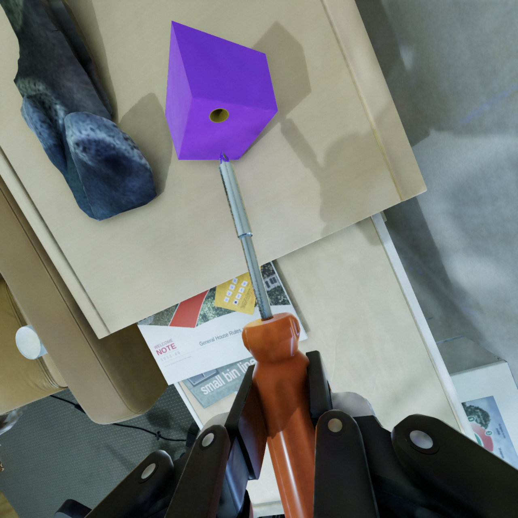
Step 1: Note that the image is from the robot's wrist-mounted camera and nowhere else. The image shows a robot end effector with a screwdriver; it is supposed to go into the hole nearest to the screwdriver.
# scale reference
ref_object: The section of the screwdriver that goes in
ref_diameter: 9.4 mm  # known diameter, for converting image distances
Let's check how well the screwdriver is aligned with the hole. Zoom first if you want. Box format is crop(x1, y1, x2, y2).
crop(150, 100, 290, 240)
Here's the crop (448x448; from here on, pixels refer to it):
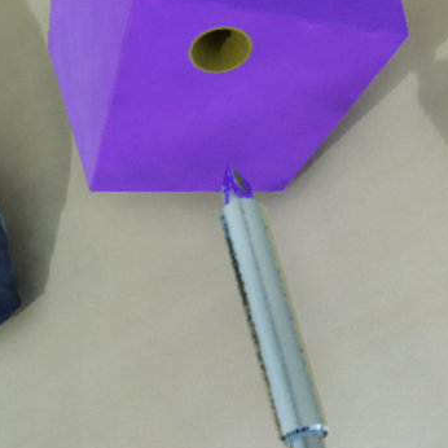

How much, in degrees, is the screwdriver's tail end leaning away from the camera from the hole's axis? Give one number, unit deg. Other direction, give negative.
-18.5

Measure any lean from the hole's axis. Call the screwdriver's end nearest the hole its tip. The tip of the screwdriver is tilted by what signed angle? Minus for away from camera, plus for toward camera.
-18.5°

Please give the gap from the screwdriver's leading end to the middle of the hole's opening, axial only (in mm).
18.3 mm

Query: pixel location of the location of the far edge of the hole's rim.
(225, 69)

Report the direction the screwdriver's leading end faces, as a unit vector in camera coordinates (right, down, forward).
[-0.27, -0.94, 0.19]

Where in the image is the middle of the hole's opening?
(220, 50)

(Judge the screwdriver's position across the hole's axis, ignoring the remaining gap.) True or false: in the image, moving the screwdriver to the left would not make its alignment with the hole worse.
False

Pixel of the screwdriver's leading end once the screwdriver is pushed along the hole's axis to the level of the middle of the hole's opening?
(203, 67)

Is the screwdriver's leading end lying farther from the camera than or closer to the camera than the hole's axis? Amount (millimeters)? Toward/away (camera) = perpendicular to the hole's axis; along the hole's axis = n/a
farther, 3.5 mm

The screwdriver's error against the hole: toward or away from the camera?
Away

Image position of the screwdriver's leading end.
(229, 167)
